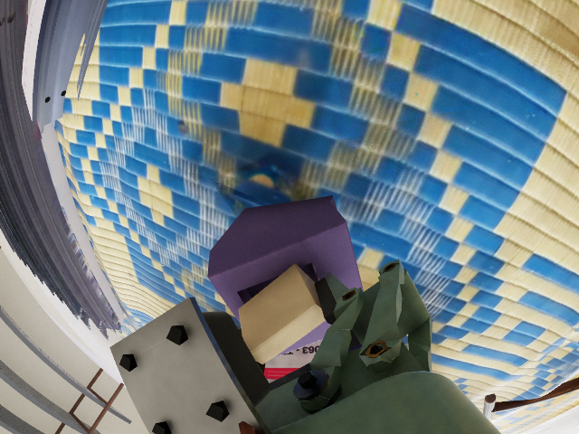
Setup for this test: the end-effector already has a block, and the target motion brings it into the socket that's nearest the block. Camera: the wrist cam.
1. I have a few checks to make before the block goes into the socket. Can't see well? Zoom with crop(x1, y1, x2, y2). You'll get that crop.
crop(230, 220, 390, 380)
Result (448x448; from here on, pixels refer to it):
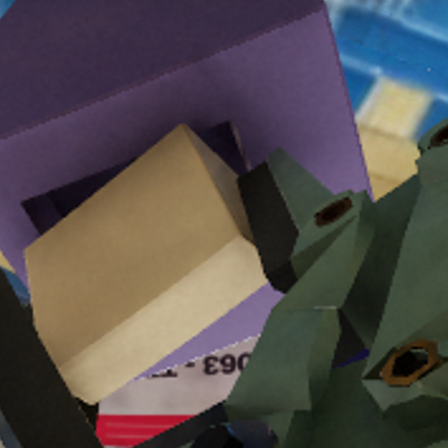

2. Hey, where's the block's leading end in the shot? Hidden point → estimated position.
[166, 243]

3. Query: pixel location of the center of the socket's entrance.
[162, 236]

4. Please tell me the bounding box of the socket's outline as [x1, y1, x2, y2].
[19, 118, 285, 330]

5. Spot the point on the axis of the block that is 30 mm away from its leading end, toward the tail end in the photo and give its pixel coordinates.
[201, 332]

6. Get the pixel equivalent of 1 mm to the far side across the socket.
2.9

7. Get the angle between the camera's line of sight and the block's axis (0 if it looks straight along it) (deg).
42°

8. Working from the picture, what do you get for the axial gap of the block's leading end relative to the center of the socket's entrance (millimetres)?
2.8 mm

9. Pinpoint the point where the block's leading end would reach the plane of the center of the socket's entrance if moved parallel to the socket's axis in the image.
[164, 235]

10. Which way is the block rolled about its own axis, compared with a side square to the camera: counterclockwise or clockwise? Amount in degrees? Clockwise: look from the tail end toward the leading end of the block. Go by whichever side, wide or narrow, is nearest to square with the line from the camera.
Counterclockwise, 23°

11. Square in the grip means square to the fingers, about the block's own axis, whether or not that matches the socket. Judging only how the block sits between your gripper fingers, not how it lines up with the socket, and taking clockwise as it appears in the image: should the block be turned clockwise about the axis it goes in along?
Yes

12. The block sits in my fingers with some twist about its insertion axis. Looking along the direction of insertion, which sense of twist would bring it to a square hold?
Clockwise

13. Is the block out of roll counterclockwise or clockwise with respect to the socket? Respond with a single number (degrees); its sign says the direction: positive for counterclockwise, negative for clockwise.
19

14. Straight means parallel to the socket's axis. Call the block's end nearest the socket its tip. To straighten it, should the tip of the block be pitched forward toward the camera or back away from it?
The tip should be pitched forward toward the camera.

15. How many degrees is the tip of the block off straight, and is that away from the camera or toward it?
3°, away from the camera
